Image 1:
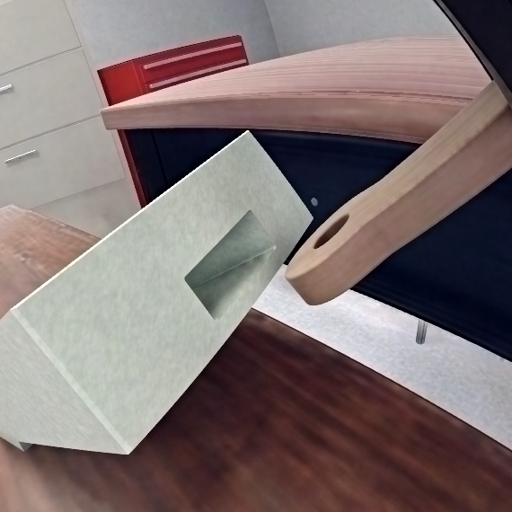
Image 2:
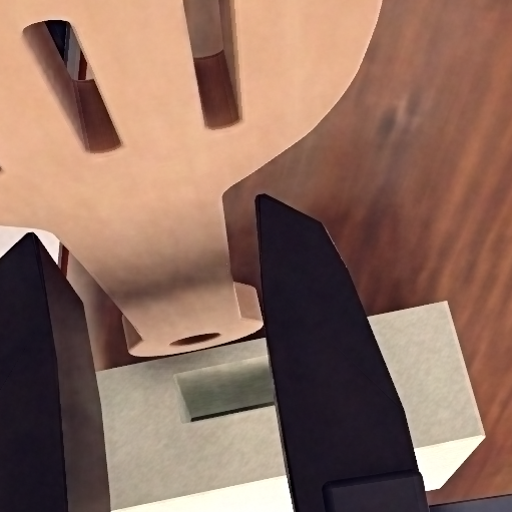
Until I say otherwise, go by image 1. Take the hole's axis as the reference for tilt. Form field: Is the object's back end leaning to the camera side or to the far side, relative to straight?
The back end leans 2° to the camera side.

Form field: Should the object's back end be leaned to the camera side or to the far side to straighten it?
The back end should be leaned 2° to the far side.

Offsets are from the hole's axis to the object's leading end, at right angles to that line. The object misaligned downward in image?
Yes

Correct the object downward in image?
No

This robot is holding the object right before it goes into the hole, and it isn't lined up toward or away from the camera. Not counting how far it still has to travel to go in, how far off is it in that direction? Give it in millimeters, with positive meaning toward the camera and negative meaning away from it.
-10.5 mm

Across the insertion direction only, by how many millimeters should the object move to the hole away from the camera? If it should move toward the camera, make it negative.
-10.5 mm

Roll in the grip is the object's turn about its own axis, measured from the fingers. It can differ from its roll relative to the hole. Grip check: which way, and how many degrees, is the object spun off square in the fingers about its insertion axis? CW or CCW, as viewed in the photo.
CCW 4°

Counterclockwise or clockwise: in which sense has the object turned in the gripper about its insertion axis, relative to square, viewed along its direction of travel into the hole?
Counterclockwise

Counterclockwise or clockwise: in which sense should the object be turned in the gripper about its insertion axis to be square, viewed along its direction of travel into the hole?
Clockwise

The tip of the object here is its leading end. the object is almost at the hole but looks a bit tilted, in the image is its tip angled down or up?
its tip is angled down.

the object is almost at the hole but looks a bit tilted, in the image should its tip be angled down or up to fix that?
its tip should be angled up.
